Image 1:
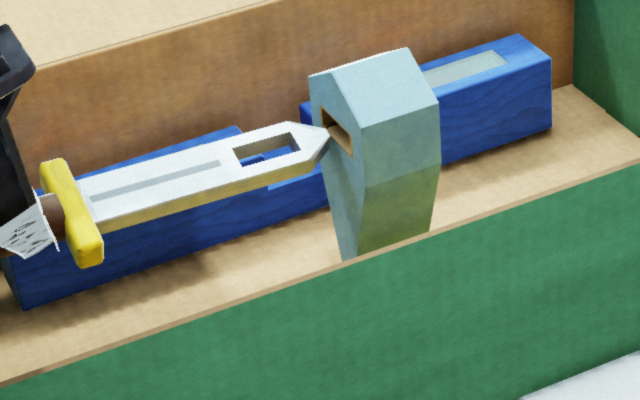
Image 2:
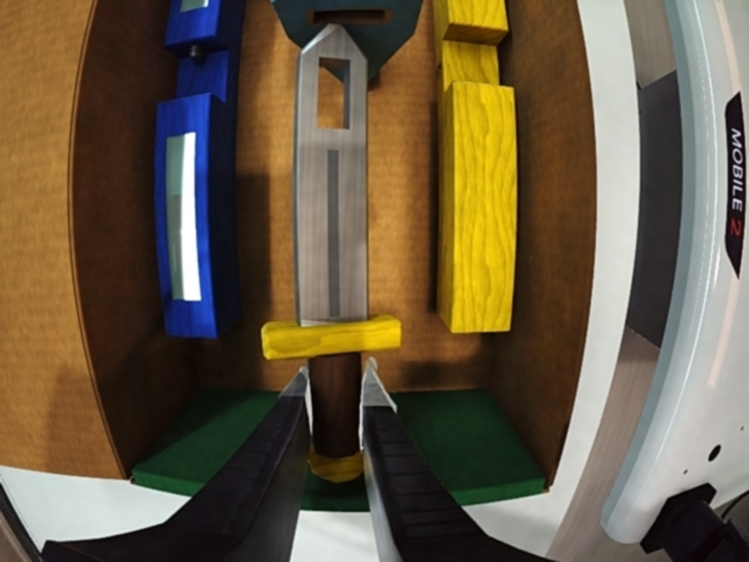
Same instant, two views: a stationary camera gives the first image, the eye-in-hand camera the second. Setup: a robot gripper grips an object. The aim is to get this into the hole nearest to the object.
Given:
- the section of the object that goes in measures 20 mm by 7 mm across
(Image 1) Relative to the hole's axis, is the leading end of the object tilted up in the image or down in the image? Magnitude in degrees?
2° down
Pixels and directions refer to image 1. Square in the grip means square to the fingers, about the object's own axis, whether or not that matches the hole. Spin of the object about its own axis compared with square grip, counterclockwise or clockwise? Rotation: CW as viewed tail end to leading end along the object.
Clockwise
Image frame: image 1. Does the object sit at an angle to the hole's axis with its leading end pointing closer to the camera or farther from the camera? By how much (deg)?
1° farther
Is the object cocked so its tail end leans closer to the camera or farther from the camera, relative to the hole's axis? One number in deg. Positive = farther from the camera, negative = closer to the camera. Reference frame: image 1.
-1
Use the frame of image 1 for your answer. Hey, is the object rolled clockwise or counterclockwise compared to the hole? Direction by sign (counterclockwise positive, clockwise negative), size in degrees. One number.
-18
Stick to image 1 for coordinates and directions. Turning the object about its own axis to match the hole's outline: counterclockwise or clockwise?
Counterclockwise
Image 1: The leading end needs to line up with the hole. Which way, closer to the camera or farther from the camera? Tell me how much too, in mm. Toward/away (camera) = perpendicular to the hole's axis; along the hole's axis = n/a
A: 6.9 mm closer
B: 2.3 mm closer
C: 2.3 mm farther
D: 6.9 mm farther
A
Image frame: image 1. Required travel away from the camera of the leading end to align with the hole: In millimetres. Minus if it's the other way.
-6.9
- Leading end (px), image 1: (328, 138)
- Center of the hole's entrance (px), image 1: (336, 131)
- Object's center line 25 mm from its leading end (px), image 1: (261, 157)
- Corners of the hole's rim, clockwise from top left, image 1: (321, 107), (349, 135), (351, 155), (323, 127)
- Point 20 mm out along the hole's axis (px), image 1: (282, 148)
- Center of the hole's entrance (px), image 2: (348, 16)
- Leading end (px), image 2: (333, 28)
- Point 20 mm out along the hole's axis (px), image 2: (348, 77)
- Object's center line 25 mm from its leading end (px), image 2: (331, 101)
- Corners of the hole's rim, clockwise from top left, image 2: (309, 11), (386, 9), (385, 23), (313, 25)
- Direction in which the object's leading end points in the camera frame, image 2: [0.00, -0.99, -0.14]
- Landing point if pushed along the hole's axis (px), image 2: (333, 25)
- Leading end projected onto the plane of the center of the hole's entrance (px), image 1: (330, 137)
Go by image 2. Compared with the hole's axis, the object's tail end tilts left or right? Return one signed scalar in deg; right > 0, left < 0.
-1
